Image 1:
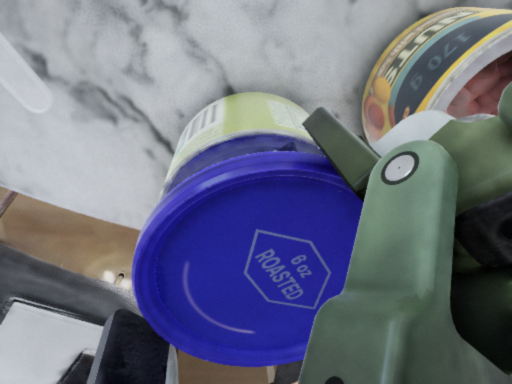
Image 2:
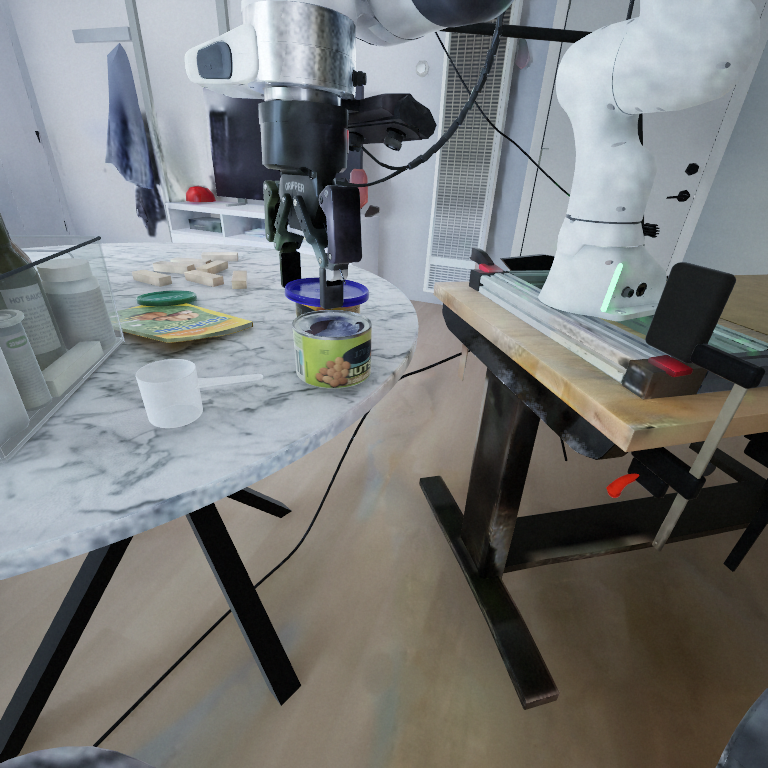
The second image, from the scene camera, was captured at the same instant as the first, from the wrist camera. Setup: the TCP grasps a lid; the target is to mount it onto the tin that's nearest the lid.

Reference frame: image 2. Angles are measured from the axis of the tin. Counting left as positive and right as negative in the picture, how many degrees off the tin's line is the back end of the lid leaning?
-2°
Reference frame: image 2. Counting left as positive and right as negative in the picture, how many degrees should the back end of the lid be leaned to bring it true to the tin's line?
2°
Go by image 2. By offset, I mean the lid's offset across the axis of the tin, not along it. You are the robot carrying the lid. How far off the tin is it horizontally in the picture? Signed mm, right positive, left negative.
-5 mm
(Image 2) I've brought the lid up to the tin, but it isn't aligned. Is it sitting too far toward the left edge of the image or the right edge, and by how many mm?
The left edge, 5 mm
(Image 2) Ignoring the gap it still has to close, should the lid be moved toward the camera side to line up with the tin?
Yes
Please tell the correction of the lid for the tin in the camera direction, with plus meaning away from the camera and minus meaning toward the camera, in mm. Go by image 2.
-2 mm
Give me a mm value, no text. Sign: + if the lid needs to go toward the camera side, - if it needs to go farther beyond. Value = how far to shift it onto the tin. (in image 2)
2
